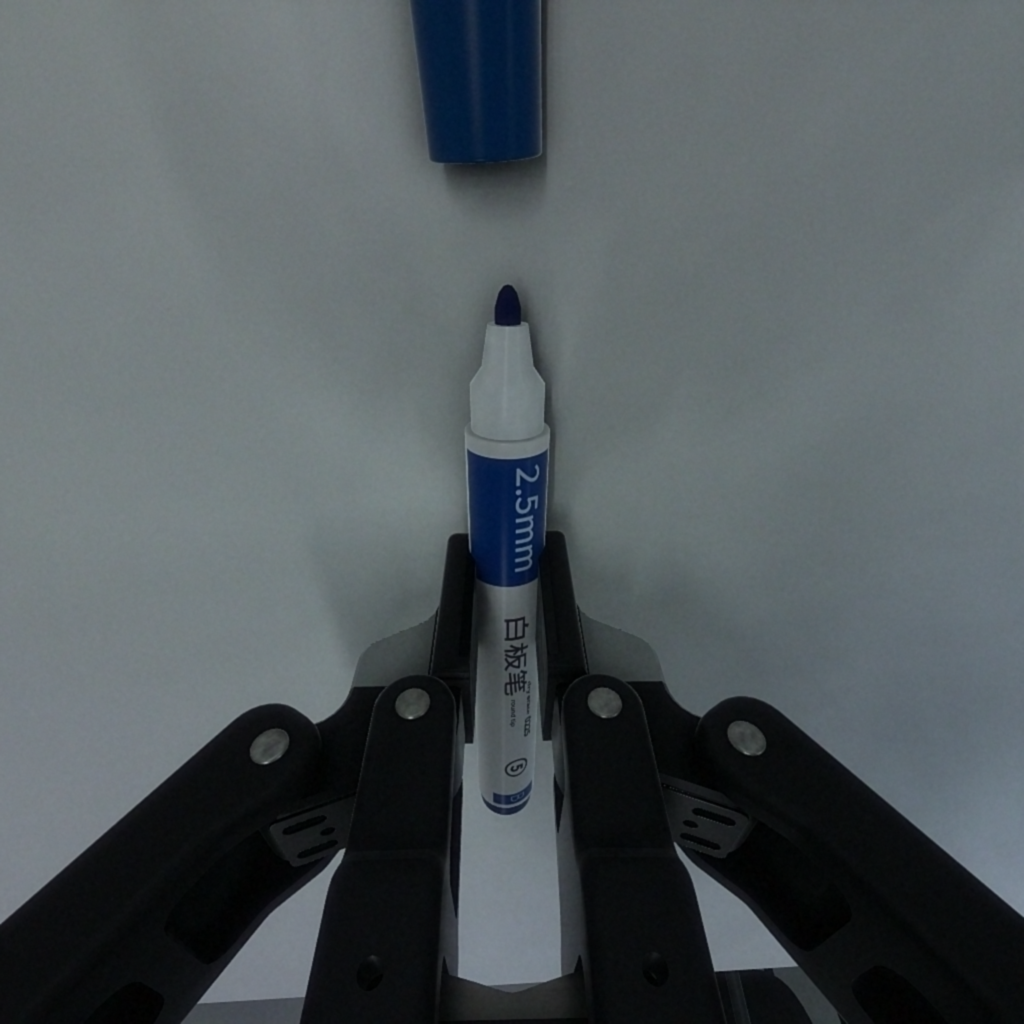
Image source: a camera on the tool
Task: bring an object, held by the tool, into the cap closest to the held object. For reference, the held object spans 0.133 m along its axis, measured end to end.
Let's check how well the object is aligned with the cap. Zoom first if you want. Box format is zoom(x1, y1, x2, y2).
zoom(320, 100, 720, 500)
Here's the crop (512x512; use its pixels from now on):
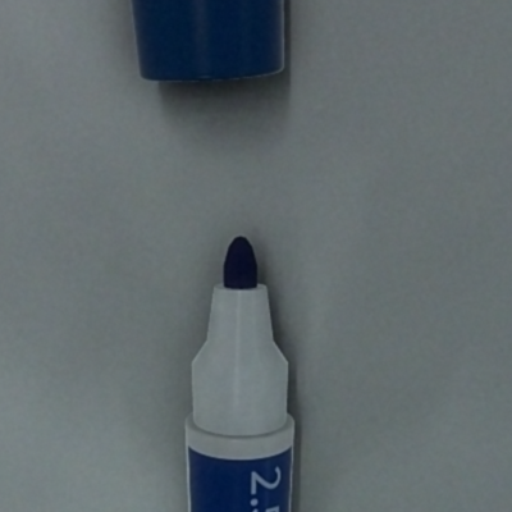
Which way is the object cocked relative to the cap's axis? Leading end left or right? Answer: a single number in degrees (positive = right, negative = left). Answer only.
3
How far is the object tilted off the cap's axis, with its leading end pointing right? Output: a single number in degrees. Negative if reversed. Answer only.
3
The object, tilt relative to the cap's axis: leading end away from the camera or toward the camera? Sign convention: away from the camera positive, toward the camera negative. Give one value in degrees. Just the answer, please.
10
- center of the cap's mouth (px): (211, 74)
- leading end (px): (240, 235)
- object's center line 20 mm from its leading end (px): (239, 391)
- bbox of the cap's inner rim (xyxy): [150, 68, 273, 80]
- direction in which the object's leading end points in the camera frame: [0.01, -0.88, -0.48]
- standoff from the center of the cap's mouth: 16.6 mm
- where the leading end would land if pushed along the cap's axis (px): (233, 75)
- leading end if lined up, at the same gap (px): (221, 230)
